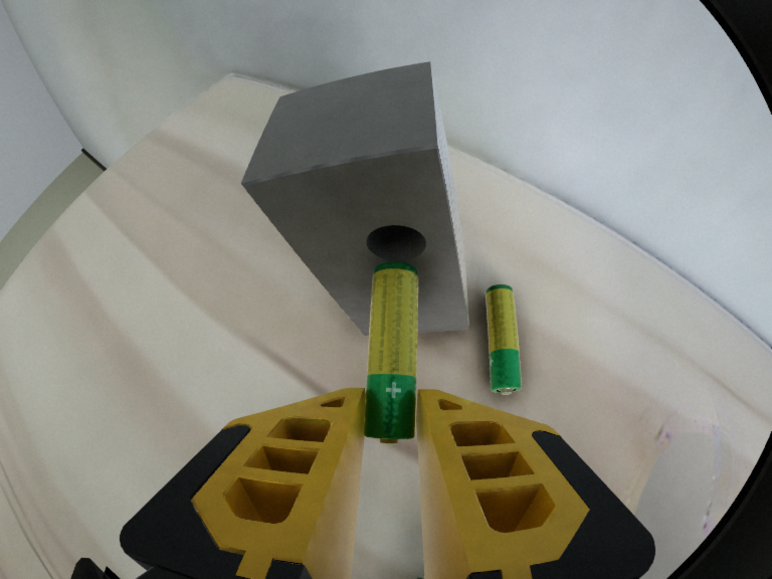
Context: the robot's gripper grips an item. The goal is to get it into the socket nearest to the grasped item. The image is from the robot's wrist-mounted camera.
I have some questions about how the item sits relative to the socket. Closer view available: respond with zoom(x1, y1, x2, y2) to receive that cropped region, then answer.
zoom(230, 190, 490, 450)
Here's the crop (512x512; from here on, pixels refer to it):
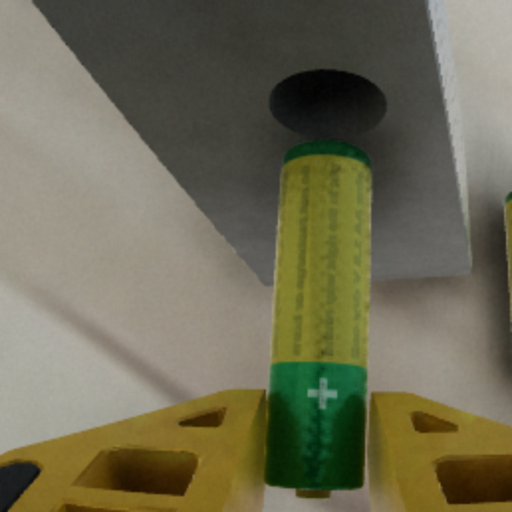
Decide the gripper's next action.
Tilt the item's rear end 7 degrees toward the viewer, pivoting on its leading end. Shift the item 9 mm toward the viewer. Then guide it straight in.
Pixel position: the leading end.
[327, 154]
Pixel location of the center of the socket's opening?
[327, 106]
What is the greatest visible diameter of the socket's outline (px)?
119 px
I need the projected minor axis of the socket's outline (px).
69 px
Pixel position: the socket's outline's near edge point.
[329, 69]
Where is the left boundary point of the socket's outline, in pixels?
[268, 103]
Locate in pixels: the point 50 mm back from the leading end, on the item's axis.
[313, 495]
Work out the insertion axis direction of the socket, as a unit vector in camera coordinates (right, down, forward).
[0.05, -0.88, 0.47]
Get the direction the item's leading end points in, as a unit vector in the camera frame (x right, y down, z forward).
[0.04, -0.93, 0.36]
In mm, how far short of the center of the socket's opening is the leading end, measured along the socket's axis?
2 mm
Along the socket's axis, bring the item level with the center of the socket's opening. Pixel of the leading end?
[327, 141]
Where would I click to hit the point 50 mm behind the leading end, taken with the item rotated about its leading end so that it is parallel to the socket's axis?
[311, 494]
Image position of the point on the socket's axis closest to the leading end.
[327, 119]
